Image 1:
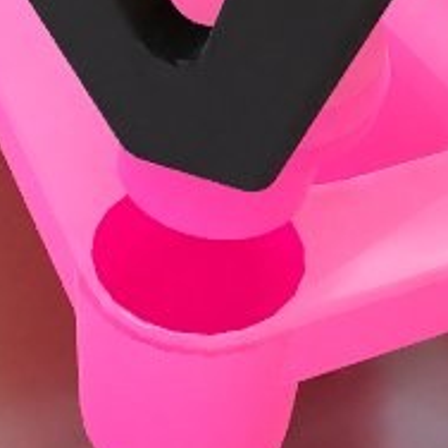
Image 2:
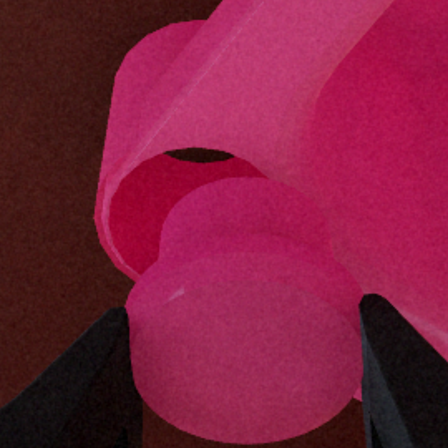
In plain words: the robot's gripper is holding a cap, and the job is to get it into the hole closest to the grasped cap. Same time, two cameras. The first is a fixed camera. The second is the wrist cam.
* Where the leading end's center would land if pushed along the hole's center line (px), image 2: [245, 208]

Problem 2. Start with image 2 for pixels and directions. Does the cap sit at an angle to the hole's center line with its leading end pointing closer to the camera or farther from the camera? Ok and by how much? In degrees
6° closer

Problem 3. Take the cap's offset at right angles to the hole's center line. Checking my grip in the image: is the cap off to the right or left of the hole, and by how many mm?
Right, 6.5 mm

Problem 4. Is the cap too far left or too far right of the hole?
right
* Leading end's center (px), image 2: [245, 242]
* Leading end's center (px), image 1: [212, 163]
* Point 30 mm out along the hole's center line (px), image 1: [217, 30]

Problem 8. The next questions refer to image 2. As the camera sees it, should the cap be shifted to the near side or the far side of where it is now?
the far side

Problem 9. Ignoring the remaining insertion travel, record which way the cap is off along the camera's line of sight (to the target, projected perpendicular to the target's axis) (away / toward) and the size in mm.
Toward, 2.3 mm
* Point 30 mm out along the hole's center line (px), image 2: [190, 385]
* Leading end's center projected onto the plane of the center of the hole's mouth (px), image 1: [208, 208]
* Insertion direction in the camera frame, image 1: [0.04, 0.69, 0.72]
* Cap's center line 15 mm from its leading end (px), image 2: [246, 332]
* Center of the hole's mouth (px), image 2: [196, 222]
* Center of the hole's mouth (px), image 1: [197, 250]
